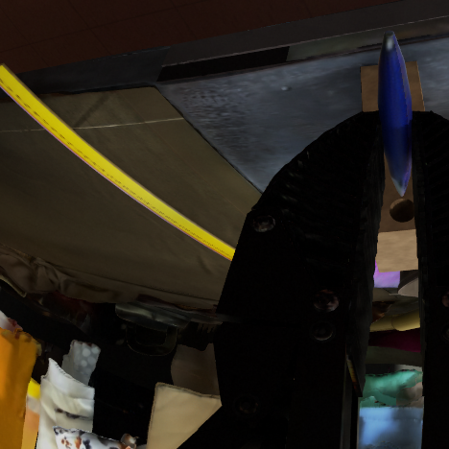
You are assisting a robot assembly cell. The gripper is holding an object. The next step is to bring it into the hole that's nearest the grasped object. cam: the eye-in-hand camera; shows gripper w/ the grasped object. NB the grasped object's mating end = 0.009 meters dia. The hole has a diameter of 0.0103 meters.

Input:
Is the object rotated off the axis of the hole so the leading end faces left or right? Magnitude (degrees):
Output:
Left, 0.4°
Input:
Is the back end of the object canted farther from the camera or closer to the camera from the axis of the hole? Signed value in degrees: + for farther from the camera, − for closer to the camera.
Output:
-1.1
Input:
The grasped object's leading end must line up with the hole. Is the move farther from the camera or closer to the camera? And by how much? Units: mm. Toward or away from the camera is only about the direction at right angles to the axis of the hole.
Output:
Closer, 3.6 mm
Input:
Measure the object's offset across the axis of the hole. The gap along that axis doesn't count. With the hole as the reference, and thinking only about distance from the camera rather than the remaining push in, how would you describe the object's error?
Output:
Further from the camera than the target
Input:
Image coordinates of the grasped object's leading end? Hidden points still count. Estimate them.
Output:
(401, 194)
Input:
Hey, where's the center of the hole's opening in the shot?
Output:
(402, 210)
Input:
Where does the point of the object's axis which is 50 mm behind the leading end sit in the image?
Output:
(396, 121)
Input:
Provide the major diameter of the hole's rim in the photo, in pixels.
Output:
27 px
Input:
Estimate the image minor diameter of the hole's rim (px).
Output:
24 px
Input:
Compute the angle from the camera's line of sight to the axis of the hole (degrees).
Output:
24.2°
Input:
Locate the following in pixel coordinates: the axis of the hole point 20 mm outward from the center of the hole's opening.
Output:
(400, 187)
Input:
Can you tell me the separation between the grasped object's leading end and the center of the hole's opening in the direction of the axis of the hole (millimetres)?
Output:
6.4 mm
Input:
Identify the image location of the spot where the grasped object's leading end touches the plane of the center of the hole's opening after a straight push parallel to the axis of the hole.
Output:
(402, 201)
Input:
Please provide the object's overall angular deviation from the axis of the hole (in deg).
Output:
1.2°
